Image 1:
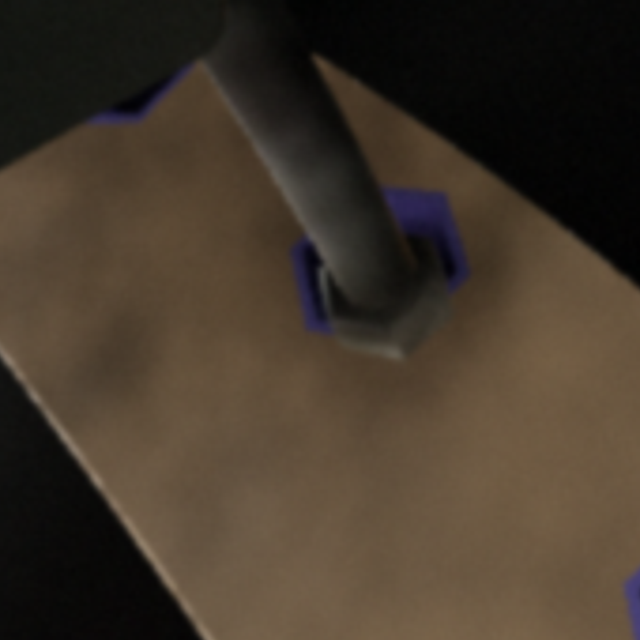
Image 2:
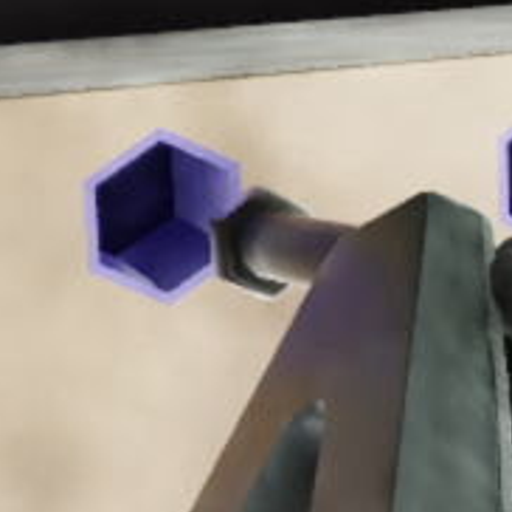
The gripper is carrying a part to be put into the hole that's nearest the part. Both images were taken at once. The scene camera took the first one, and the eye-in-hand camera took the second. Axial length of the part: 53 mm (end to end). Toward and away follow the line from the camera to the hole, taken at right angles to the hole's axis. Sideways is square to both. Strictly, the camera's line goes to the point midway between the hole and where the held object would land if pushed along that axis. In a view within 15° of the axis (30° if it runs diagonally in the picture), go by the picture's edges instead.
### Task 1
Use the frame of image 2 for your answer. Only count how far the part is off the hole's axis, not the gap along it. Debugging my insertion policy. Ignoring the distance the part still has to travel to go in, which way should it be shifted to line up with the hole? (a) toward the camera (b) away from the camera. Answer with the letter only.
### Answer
a
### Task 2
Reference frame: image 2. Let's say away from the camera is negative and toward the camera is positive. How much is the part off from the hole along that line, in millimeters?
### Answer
-7 mm
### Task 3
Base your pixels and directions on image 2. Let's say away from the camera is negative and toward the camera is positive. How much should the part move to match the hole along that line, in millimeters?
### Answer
+7 mm
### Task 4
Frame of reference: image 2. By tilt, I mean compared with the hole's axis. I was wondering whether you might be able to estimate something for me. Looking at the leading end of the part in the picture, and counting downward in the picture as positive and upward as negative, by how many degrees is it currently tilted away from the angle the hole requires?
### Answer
+6°
